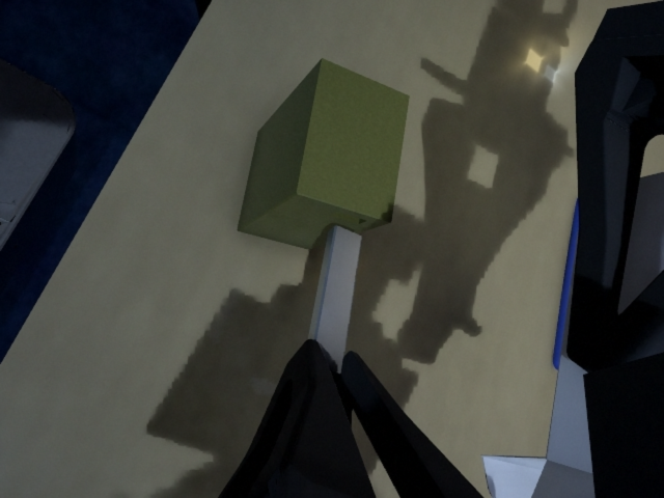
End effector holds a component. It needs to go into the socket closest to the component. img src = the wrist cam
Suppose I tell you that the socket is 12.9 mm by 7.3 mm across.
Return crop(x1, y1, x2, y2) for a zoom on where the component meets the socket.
crop(260, 150, 440, 330)
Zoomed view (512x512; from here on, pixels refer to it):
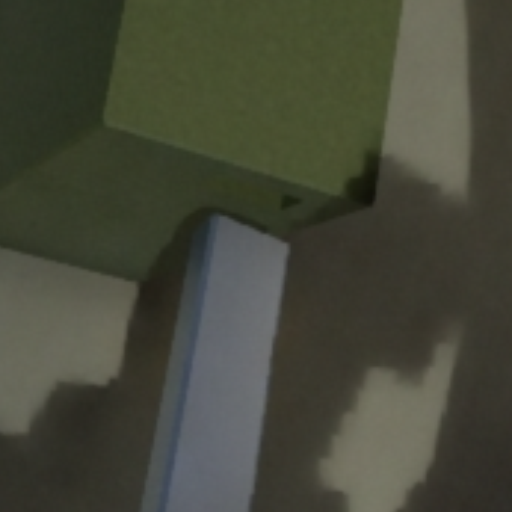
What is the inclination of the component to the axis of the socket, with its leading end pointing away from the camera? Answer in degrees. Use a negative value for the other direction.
+18.6
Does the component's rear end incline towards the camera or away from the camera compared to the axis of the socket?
towards
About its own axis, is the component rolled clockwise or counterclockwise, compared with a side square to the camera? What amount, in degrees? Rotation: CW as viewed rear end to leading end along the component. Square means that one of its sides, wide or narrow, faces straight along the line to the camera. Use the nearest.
clockwise, 23.5°
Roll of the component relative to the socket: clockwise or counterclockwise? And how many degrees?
counterclockwise, 1.3°
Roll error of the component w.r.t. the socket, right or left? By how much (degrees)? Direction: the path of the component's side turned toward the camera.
left, 1.3°
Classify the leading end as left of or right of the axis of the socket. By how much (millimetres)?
left, 0.1 mm
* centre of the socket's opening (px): (251, 193)
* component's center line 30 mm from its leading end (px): (207, 444)
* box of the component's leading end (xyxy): [193, 212, 292, 264]
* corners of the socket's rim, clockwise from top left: (196, 185), (220, 174), (306, 200), (280, 210)
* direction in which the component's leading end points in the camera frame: [0.15, -0.84, 0.52]
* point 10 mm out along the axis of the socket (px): (239, 265)
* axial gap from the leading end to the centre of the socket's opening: 6.5 mm
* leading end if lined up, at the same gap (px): (243, 239)
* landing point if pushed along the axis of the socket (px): (250, 192)
